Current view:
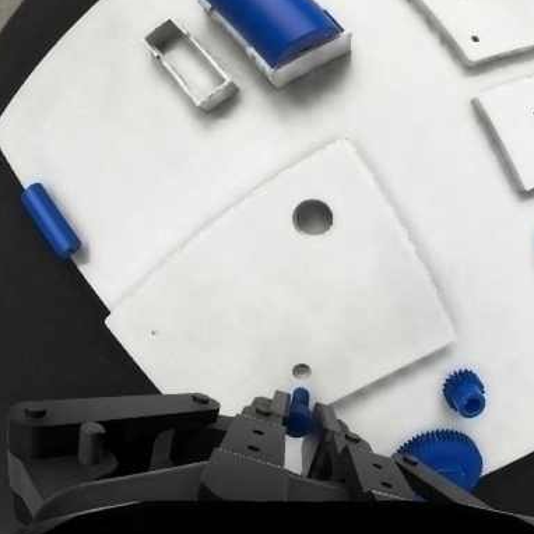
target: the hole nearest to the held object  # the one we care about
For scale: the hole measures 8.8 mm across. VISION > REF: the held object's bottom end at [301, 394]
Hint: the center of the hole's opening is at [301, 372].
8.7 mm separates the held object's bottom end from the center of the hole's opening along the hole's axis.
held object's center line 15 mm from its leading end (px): [298, 410]
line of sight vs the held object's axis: 27 degrees
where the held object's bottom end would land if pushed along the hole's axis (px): [302, 385]
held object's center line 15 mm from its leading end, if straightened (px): [298, 412]

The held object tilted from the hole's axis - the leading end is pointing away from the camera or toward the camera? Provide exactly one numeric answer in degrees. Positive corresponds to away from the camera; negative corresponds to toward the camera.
4

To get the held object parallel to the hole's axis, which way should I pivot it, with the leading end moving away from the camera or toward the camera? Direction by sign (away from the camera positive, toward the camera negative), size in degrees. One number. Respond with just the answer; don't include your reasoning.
-4

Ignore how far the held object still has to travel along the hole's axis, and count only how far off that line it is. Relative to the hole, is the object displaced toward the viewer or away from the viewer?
Away from the viewer

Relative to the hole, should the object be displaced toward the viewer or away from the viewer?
Toward the viewer

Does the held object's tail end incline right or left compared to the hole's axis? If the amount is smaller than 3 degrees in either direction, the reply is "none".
none

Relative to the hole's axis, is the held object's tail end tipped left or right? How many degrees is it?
0 degrees
